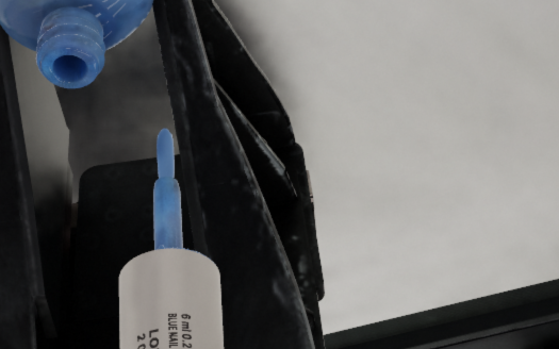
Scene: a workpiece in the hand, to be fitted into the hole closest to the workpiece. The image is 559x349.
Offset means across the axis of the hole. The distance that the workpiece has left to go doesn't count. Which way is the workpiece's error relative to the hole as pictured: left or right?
Right

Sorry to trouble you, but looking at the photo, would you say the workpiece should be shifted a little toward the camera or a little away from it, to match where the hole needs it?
toward

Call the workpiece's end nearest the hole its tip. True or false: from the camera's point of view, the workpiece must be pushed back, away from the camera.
False

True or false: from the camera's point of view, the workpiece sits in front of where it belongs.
False
